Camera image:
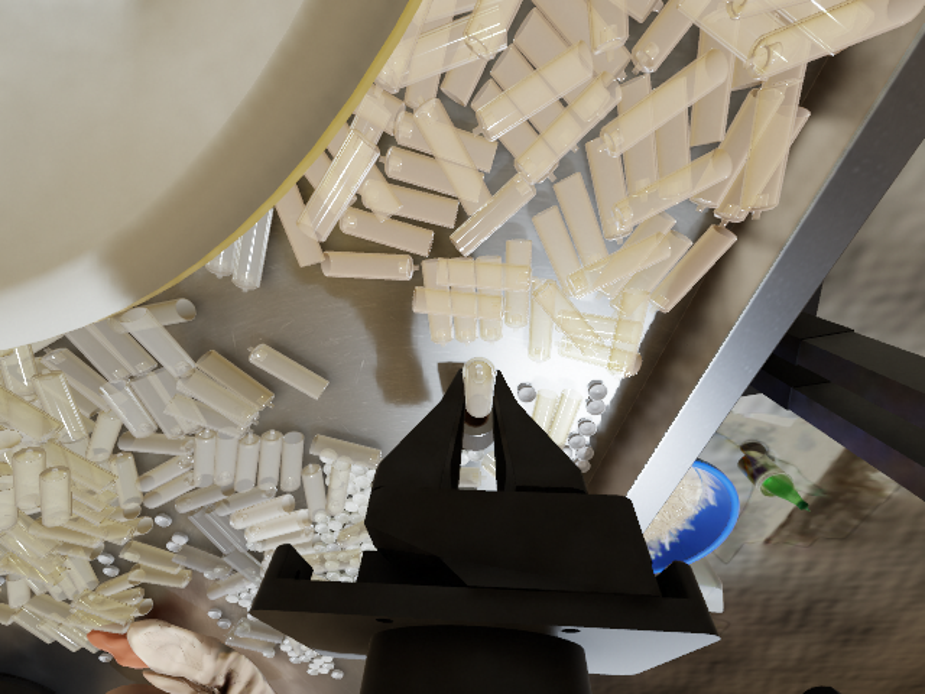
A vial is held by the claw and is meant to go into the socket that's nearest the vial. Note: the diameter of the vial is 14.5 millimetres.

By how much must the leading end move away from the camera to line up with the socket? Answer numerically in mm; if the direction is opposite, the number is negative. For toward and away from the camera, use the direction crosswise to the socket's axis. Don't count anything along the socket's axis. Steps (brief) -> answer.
Leading end at (478, 404), socket at (475, 414)
Gap along the axis ≈ 22.3 mm
Pushed straight in, it lands at (478, 424)
Its miss has a component of 9.8 px toward the camera
Scale that way ≈ 1.46 px/mm
Offset = 9.8 / 1.46 = 6.7 mm
So: 6.7
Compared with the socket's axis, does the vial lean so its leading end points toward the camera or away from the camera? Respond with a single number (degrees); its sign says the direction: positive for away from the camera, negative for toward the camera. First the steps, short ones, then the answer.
If it were straight, the vial would be seen about 32° from end-on
It's seen about 17° from end-on
Its rear end leans 32 - 17 = 15° toward the camera, so its leading end points away from the camera
So: 15
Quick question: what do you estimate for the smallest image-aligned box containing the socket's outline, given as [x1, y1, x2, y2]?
[462, 404, 487, 425]
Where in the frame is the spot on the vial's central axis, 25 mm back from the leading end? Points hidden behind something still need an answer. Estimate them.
(479, 390)
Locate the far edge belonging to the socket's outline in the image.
(475, 404)
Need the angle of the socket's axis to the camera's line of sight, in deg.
30
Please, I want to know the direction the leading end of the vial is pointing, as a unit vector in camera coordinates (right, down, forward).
[0.04, 0.44, 0.90]
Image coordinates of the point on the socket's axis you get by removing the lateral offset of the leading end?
(475, 394)
